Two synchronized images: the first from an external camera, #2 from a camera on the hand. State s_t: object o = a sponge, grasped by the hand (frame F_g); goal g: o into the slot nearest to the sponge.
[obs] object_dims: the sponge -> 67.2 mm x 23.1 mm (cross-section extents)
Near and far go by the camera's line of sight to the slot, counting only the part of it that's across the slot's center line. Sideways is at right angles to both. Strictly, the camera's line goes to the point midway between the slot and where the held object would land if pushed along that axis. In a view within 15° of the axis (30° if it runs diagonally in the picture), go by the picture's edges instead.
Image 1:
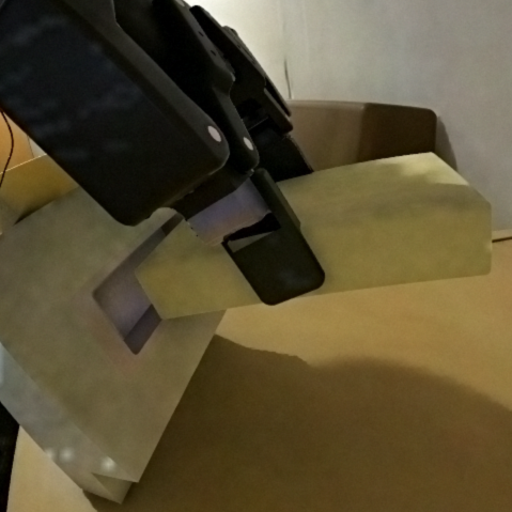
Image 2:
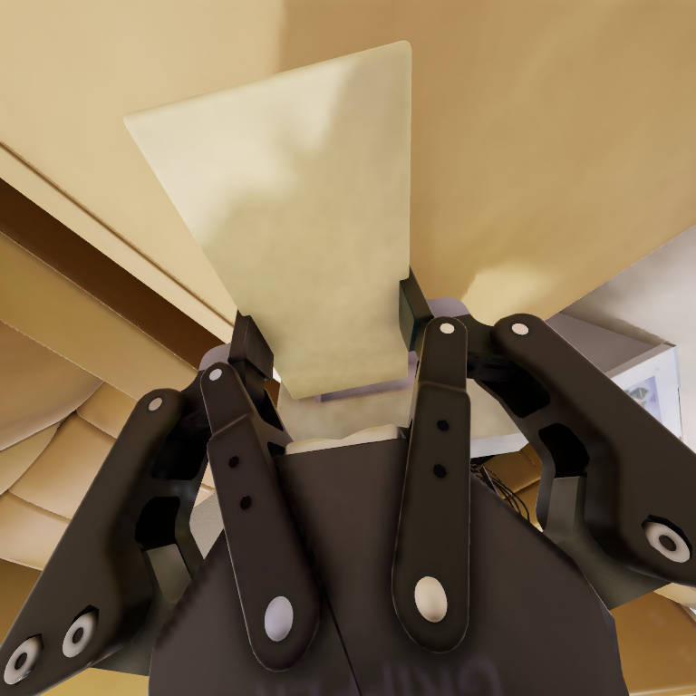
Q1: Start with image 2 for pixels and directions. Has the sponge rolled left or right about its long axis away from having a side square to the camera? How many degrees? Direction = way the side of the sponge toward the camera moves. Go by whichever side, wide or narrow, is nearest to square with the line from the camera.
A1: left, 5.7°
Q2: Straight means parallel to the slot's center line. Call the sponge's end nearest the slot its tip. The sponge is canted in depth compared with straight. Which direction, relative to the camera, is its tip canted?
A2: Toward the camera
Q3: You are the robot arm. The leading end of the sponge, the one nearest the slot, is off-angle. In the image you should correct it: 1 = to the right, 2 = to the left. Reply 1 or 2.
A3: 2
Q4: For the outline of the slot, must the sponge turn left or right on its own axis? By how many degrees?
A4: left, 1.1°
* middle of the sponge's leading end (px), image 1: (180, 253)
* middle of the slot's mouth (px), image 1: (160, 270)
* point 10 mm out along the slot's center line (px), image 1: (180, 264)
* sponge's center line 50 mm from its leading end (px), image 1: (291, 226)
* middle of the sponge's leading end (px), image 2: (348, 374)
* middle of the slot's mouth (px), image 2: (373, 373)
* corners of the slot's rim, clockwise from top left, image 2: (315, 365), (424, 346), (441, 382), (314, 403)
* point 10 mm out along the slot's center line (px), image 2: (372, 363)
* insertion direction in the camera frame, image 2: [0.15, 0.68, 0.72]
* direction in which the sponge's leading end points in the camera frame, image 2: [0.18, 0.72, 0.67]
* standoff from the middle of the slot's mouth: 2.0 mm
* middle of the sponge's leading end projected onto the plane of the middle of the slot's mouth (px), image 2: (348, 376)
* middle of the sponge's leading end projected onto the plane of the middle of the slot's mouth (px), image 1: (177, 254)
